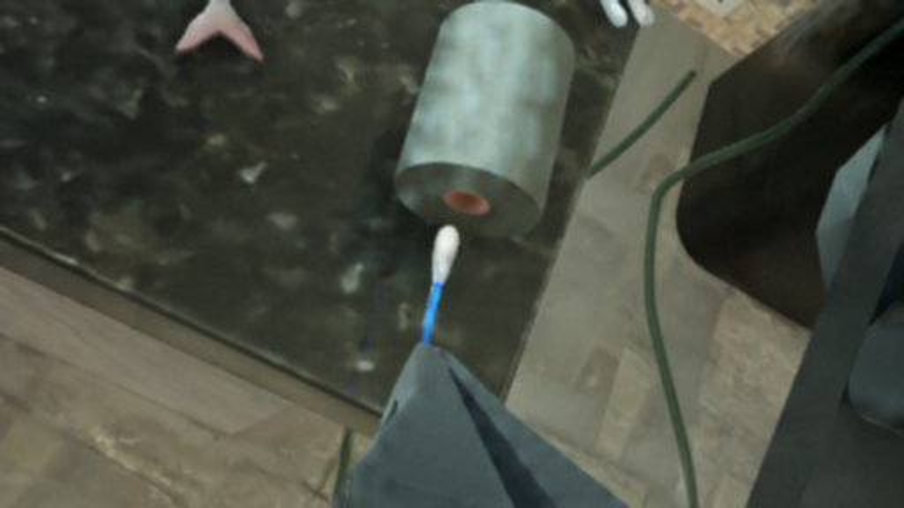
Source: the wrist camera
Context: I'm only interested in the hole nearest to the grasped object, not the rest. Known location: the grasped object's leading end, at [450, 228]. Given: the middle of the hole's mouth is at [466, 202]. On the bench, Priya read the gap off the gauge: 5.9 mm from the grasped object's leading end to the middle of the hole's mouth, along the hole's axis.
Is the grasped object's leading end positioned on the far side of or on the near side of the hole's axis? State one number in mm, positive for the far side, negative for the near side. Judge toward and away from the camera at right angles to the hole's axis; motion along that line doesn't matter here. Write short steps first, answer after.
Leading end at [450, 228], hole at [466, 202]
Gap along the axis ≈ 5.9 mm
Pushed straight in, it lands at [455, 207]
Its miss has a component of 7.5 px to the far side
Scale that way ≈ 1.71 px/mm
Offset = 7.5 / 1.71 = 4.4 mm
=> 4.4
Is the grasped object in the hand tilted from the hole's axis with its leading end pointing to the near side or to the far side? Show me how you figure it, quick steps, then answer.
If it were straight, the grasped object would be seen about 66° from end-on
It's seen about 58° from end-on
Its rear end leans 66 - 58 = 8° to the near side, so its leading end points to the far side
=> far side
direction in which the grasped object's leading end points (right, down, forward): [0.18, -0.84, 0.50]
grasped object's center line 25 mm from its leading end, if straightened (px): [425, 319]
